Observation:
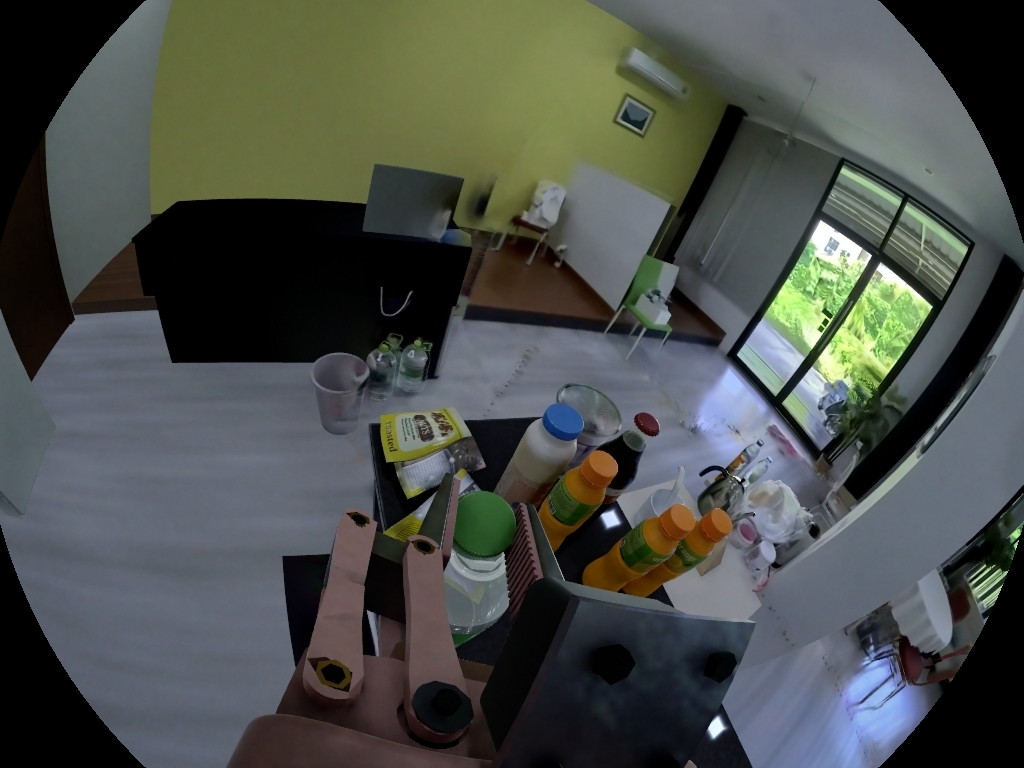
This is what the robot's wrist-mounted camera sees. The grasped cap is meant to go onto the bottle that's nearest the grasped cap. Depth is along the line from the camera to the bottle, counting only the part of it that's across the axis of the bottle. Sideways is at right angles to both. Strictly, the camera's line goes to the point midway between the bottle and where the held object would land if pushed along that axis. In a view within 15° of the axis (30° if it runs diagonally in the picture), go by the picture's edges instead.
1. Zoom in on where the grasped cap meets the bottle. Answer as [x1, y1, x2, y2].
[400, 450, 540, 590]
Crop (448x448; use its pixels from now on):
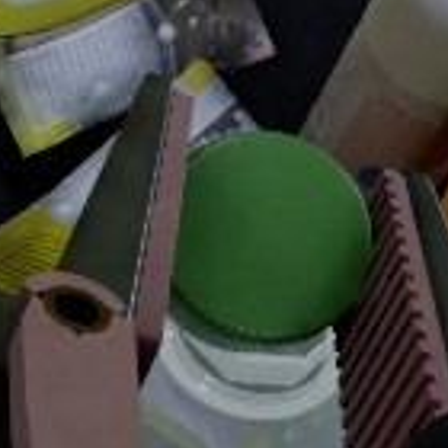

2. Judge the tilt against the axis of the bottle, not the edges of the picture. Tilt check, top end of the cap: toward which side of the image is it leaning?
Right

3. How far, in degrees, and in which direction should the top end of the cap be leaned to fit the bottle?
8.4° to the left

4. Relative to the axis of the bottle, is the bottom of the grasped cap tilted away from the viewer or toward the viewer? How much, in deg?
Away, 13.1°
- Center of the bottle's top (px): [274, 291]
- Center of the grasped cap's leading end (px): [246, 249]
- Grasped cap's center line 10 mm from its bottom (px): [266, 235]
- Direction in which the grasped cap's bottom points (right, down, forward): [-0.34, 0.52, 0.78]
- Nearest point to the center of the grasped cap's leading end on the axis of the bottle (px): [284, 275]
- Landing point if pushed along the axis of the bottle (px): [236, 265]
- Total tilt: 15.5°
